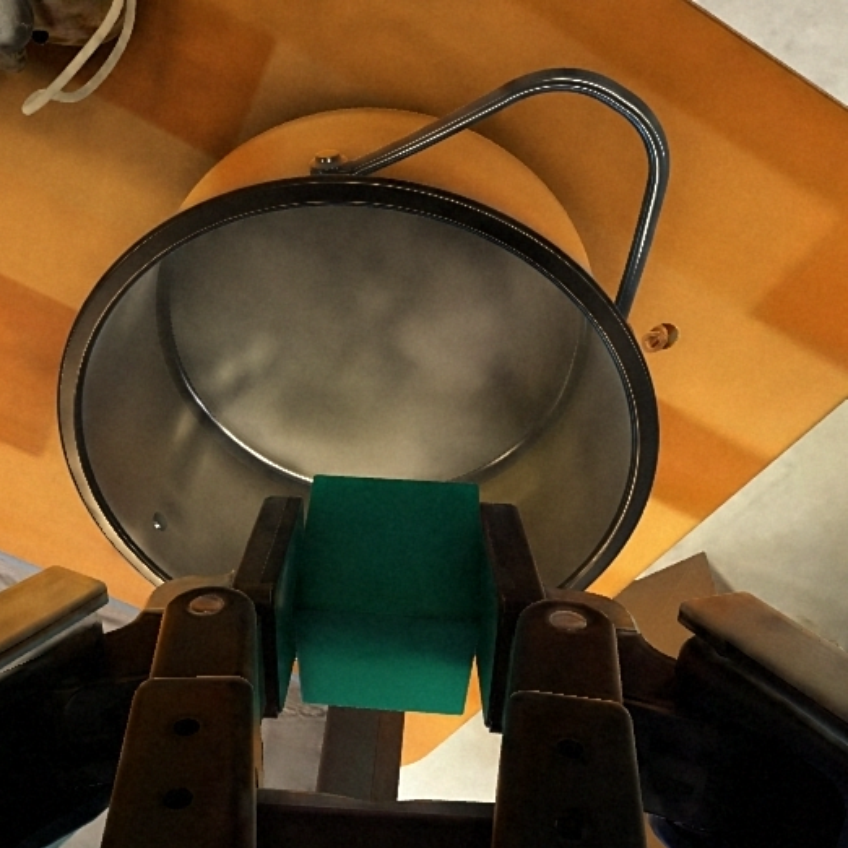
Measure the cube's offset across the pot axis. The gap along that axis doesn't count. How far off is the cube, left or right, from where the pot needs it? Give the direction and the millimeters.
11 mm right

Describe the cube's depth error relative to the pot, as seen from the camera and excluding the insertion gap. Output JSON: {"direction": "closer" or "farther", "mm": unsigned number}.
{"direction": "closer", "mm": 10}

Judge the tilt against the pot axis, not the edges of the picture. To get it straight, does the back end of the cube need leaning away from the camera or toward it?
Toward the camera

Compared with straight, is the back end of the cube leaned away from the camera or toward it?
Away from the camera
